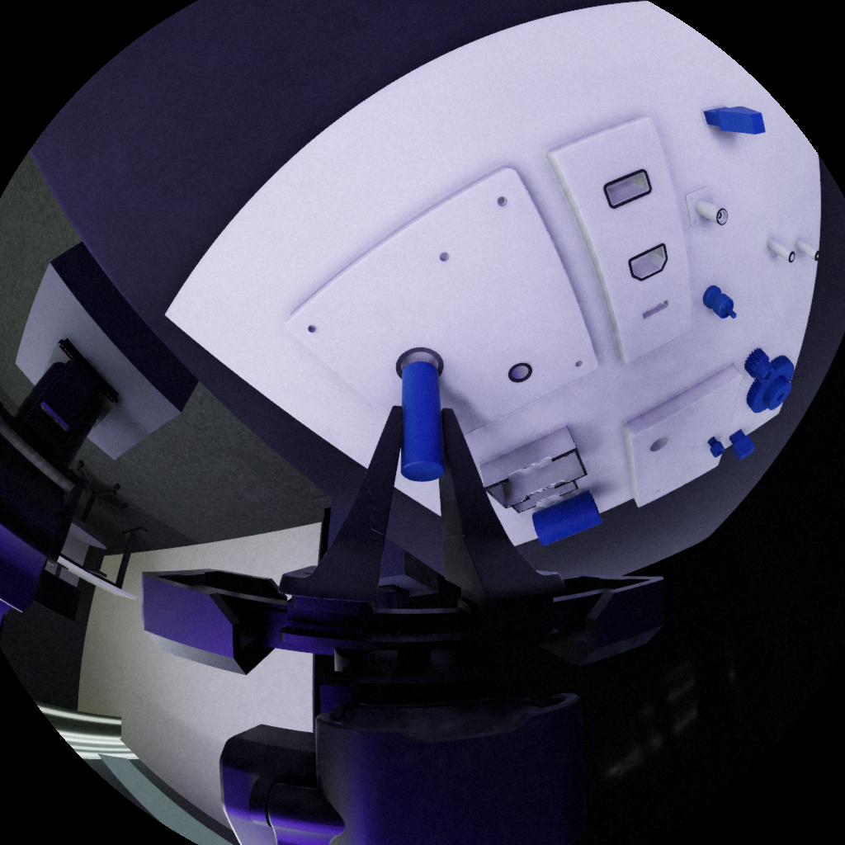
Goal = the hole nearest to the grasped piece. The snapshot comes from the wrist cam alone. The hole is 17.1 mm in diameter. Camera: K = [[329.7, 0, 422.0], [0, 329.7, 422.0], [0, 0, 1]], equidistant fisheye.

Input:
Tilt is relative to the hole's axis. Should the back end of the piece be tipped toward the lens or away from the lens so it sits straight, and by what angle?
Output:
Toward the lens, 7°
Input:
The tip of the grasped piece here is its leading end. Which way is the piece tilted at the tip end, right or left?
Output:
Right
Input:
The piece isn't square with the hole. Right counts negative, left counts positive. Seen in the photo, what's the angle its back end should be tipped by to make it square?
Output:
-3°
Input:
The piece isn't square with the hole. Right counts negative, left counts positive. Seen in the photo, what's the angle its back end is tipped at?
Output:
3°
